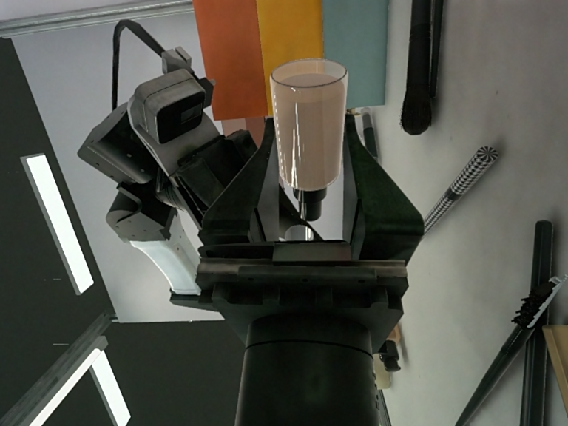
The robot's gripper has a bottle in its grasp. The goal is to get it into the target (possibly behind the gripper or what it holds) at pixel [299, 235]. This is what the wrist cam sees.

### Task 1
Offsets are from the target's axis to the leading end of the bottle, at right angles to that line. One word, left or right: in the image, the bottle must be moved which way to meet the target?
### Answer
left

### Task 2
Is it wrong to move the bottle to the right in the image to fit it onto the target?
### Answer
Yes

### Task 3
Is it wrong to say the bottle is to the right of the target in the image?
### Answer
No
